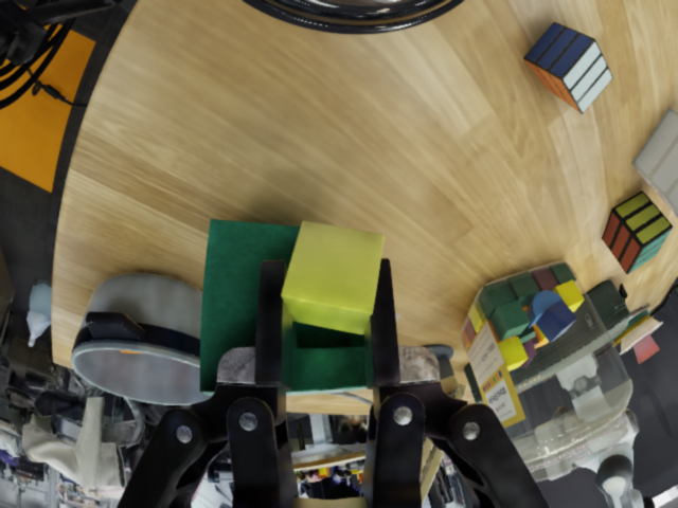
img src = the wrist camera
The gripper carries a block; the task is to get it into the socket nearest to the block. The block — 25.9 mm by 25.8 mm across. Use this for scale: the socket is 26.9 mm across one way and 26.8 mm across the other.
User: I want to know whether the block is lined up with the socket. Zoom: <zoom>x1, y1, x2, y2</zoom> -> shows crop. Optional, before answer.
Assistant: <zoom>230, 200, 410, 380</zoom>
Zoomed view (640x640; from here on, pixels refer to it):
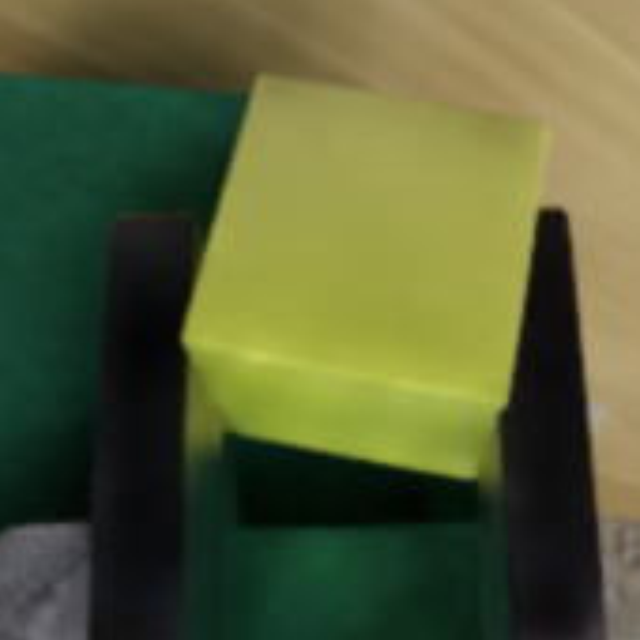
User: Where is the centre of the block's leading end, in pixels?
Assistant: (372, 338)
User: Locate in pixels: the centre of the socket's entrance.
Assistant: (354, 403)
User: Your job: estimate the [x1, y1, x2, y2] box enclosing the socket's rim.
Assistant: [225, 282, 485, 528]
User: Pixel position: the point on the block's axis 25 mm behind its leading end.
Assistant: (373, 232)
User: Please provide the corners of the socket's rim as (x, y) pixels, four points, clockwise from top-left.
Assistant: (225, 282), (456, 292), (485, 521), (238, 528)
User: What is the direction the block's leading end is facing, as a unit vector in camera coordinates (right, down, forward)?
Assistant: [-0.02, 0.46, 0.89]
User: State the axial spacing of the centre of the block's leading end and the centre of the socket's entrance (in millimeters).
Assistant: 7.5 mm
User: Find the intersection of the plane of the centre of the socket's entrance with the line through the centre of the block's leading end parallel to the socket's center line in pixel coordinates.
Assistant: (350, 361)
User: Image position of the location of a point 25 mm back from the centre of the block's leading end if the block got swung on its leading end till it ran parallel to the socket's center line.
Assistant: (466, 234)
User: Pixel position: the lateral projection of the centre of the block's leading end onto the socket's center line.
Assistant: (377, 381)
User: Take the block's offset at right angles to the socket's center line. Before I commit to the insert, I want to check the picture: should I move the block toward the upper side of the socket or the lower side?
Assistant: Move it toward the lower side in the picture.
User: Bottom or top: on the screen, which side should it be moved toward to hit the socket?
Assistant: bottom
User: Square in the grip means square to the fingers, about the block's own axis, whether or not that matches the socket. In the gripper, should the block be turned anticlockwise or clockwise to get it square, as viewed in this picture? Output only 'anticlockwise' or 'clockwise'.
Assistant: anticlockwise
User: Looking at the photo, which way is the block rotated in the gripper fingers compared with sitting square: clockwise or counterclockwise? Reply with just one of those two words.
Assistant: clockwise
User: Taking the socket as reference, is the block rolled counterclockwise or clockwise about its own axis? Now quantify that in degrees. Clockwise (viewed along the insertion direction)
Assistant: Clockwise, 17°
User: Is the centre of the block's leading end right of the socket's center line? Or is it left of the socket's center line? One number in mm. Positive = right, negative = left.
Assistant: -0.6
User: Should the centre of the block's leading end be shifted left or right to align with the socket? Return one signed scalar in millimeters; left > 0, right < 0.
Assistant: -0.6
